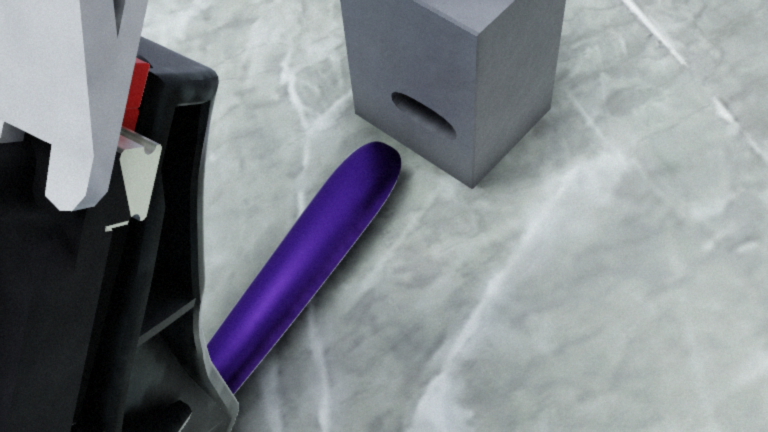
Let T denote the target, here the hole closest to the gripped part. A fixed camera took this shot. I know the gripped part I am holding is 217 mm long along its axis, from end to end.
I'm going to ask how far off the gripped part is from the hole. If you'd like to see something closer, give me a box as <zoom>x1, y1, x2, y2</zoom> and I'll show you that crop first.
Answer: <zoom>230, 0, 570, 340</zoom>
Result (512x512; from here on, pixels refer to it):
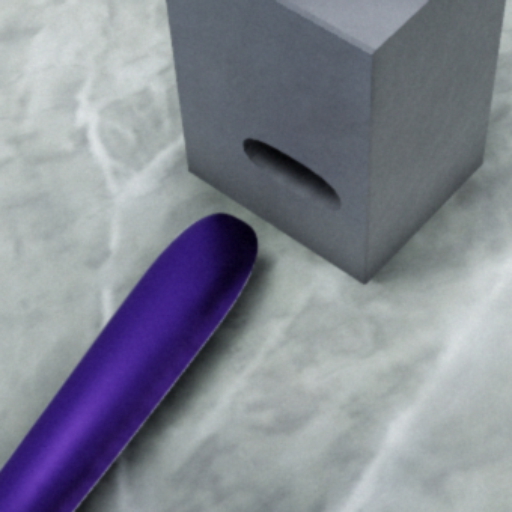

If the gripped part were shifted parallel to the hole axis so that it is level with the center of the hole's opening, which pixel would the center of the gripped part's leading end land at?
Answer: x=263, y=196

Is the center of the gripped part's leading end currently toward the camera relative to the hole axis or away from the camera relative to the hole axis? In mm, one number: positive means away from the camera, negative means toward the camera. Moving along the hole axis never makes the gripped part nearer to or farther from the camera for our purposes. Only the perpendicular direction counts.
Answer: 13.7

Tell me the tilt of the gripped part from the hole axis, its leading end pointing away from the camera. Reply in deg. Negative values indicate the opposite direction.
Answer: 3.6

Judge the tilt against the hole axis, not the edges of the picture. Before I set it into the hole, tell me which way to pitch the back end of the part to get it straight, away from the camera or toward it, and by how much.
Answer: Away from the camera by 3.6°

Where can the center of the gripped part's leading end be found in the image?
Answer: x=237, y=221

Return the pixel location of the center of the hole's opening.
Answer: x=291, y=174

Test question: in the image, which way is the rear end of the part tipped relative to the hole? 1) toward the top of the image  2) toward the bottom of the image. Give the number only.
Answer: 2

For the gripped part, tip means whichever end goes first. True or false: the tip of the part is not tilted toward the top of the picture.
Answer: False

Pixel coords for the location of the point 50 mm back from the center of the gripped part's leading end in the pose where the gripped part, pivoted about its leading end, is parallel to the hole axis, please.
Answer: x=45, y=403

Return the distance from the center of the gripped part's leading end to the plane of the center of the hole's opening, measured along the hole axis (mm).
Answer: 7.3 mm

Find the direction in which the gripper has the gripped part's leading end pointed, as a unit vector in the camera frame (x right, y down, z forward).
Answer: [0.53, -0.73, 0.43]
